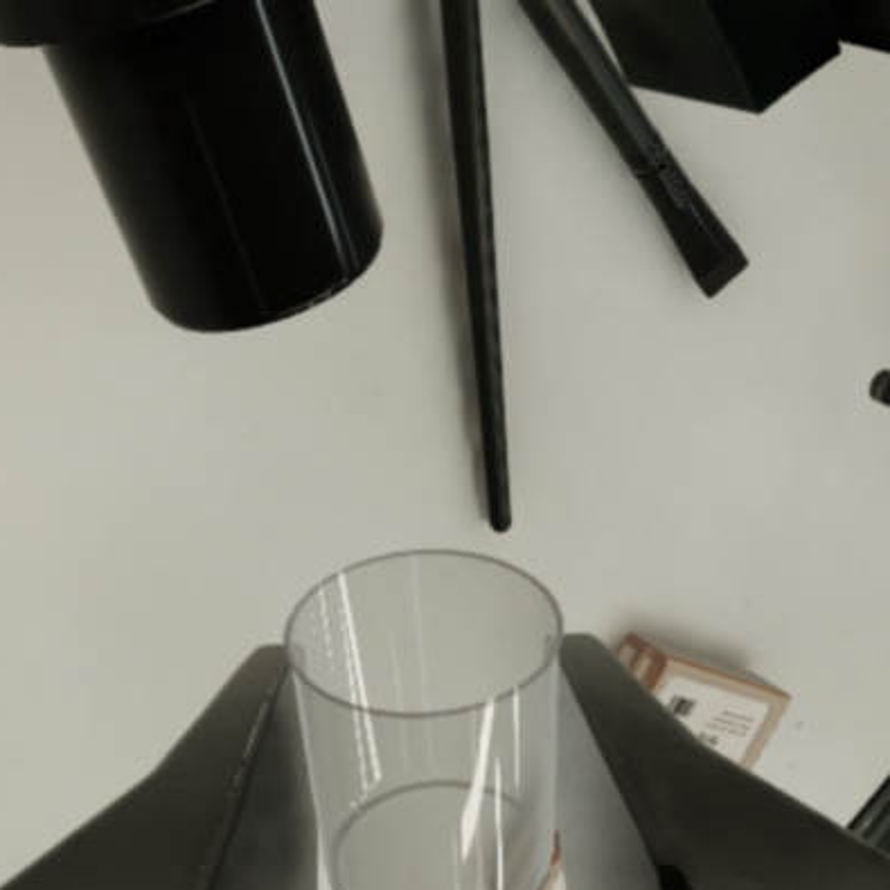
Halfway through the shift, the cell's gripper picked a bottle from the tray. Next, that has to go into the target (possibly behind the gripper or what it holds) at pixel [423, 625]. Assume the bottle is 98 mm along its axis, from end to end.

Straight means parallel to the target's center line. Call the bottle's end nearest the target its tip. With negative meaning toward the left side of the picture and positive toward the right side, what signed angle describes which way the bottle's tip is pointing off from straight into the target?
+12.6°
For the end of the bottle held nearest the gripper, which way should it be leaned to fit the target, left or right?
right
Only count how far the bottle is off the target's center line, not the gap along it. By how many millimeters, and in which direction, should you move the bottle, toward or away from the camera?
5.7 mm away from the camera
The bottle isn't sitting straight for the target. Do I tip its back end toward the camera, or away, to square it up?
Away
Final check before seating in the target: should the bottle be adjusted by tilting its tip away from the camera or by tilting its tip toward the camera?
It should be adjusted by tilting its tip 2.6° toward the camera.
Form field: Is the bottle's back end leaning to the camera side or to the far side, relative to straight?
The back end leans 2.6° to the camera side.
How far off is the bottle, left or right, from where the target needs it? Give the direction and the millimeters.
8.6 mm left
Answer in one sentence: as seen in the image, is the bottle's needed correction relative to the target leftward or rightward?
Its needed correction is rightward.
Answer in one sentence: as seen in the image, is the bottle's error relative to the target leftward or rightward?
Its error is leftward.
